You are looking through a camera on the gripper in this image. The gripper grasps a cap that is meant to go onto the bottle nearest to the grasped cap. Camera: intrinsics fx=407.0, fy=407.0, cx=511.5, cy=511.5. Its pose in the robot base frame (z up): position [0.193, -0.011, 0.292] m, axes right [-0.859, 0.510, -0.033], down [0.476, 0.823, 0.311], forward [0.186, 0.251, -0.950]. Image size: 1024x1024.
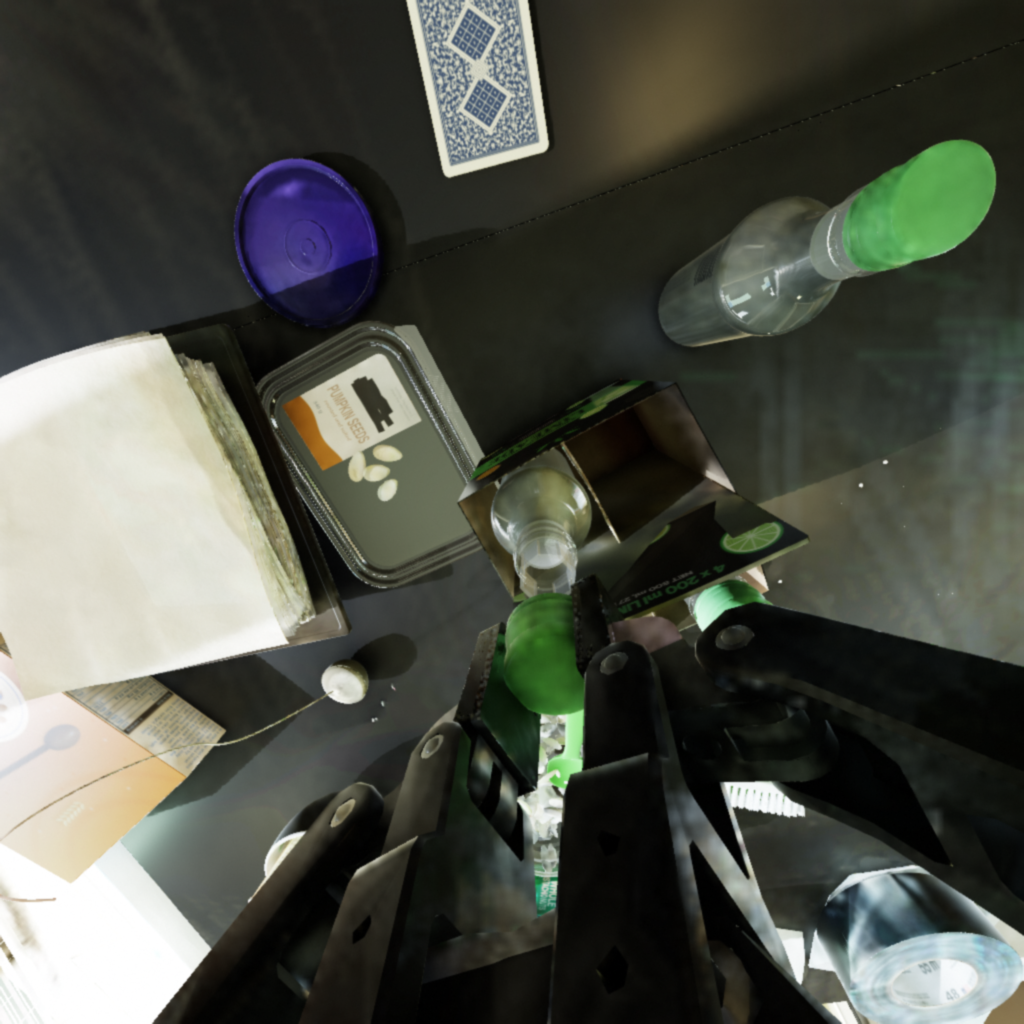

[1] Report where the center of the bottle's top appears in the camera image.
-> [547, 579]
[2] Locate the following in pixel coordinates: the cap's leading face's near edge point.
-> [547, 592]
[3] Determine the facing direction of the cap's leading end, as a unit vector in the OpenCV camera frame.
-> [0.02, -0.38, 0.92]
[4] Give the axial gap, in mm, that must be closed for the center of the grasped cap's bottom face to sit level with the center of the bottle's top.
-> 30 mm
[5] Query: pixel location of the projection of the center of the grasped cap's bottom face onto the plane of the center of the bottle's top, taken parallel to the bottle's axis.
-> [546, 579]
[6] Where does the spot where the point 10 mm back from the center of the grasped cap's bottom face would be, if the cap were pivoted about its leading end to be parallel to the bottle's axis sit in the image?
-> [554, 653]
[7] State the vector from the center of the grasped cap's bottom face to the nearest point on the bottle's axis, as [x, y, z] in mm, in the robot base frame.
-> [-0.3, 0.2, 0.0]
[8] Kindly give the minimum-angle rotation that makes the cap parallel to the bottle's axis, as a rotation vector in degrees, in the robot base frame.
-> [4, -1, 0]
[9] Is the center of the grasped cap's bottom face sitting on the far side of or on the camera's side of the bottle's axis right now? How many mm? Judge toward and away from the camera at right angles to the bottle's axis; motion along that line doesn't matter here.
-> 0 mm
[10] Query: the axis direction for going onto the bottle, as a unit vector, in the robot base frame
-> [0.00, 0.00, -1.00]
